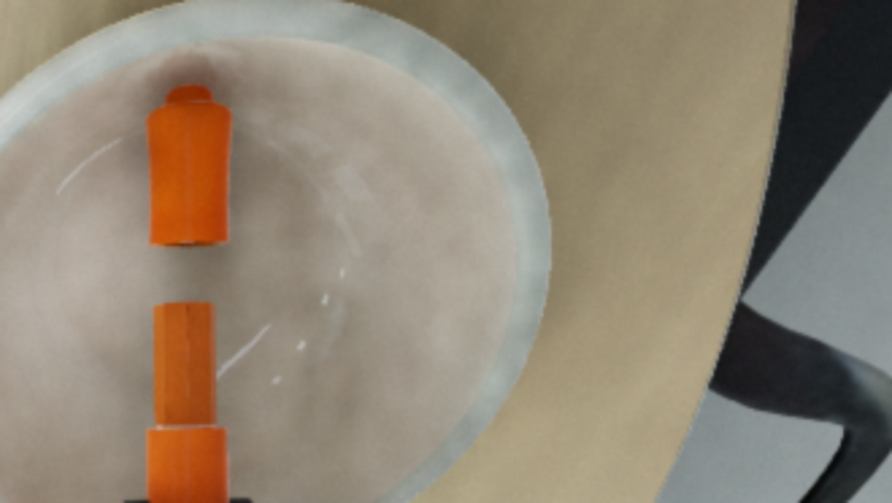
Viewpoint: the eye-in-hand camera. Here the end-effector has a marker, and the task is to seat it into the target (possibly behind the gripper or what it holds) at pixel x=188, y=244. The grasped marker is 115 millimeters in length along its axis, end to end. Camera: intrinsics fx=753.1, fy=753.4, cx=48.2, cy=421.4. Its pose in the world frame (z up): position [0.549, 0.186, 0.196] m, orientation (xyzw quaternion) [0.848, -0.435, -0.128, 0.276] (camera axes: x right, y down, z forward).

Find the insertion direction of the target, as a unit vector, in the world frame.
[0.71, 0.54, -0.45]
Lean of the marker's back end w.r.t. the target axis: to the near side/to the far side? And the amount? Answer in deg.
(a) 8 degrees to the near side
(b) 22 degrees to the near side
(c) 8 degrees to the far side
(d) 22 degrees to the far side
a
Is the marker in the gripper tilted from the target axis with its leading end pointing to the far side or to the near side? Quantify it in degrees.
far side, 8 degrees
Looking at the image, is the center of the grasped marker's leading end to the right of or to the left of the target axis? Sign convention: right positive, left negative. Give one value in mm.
-1
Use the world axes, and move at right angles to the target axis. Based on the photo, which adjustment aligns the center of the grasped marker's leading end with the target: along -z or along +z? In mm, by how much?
Unclear from this view: somewhere between 7 mm -z and 7 mm +z. A closer look or another angle would help.
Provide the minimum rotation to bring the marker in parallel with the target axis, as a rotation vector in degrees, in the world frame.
[5, -6, 1]
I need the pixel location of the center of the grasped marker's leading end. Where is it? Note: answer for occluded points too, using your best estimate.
(184, 305)
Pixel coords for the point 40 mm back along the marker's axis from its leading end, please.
(187, 487)
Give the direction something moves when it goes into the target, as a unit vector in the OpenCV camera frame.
[-0.03, -0.99, -0.15]
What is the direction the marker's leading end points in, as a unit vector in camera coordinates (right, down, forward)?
[-0.02, -1.00, -0.01]
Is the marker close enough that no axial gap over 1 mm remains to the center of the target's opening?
no
